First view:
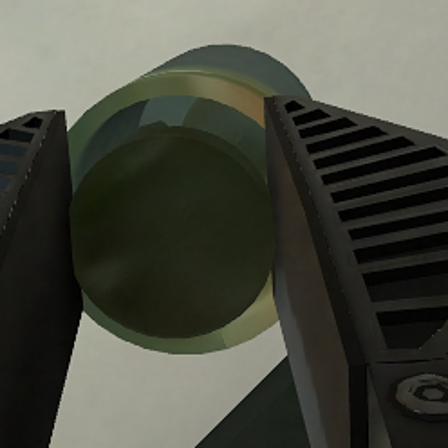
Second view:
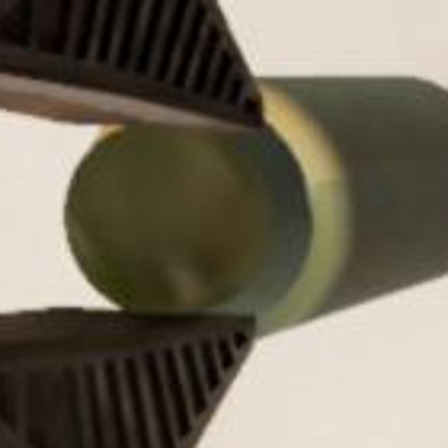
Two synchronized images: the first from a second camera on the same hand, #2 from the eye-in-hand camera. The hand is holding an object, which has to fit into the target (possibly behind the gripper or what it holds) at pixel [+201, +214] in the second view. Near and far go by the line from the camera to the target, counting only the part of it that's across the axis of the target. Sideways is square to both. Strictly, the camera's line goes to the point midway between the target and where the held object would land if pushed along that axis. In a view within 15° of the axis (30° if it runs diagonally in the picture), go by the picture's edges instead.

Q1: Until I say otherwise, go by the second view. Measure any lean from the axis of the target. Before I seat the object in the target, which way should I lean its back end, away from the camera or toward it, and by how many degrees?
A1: Away from the camera, by 4 degrees.
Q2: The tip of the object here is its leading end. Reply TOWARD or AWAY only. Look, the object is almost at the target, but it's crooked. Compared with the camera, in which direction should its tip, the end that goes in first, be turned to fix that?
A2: TOWARD
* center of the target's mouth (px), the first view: x=180, y=217
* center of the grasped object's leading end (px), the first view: x=175, y=223
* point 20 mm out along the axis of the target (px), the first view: x=157, y=258
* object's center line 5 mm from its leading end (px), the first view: x=170, y=235
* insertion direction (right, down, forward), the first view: [0.11, -0.09, 0.99]
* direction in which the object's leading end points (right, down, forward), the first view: [0.10, -0.15, 0.98]
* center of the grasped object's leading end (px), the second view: x=181, y=217
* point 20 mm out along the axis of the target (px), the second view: x=112, y=229
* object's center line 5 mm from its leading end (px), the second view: x=162, y=220
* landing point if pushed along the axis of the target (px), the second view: x=200, y=214
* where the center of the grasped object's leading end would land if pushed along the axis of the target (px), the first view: x=180, y=215
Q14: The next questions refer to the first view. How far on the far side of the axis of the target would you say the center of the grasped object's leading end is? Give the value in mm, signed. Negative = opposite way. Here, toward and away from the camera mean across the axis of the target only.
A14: -0.2
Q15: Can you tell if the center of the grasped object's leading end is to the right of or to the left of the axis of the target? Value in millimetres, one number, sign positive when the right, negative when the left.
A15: -0.1
